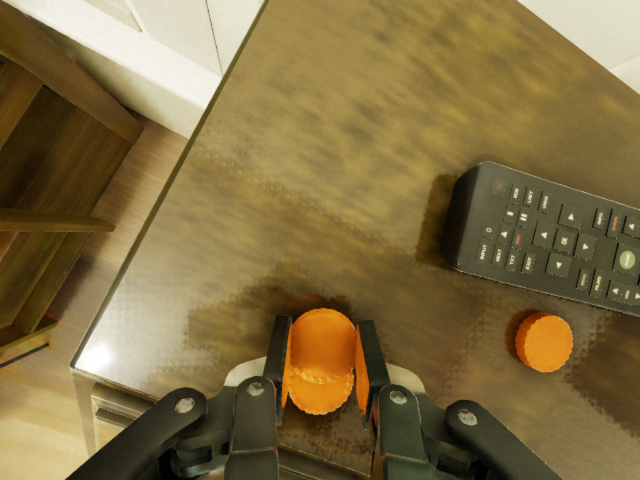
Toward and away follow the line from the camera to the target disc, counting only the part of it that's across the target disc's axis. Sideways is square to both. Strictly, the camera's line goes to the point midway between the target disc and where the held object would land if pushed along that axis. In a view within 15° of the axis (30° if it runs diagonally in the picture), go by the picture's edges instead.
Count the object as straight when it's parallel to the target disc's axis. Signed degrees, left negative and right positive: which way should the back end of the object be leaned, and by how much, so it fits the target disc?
+11°
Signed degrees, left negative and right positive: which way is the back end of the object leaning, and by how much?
-11°
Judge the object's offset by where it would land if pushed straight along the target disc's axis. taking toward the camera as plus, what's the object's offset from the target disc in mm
+20 mm
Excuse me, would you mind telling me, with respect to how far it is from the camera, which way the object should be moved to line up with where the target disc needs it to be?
Farther from the camera
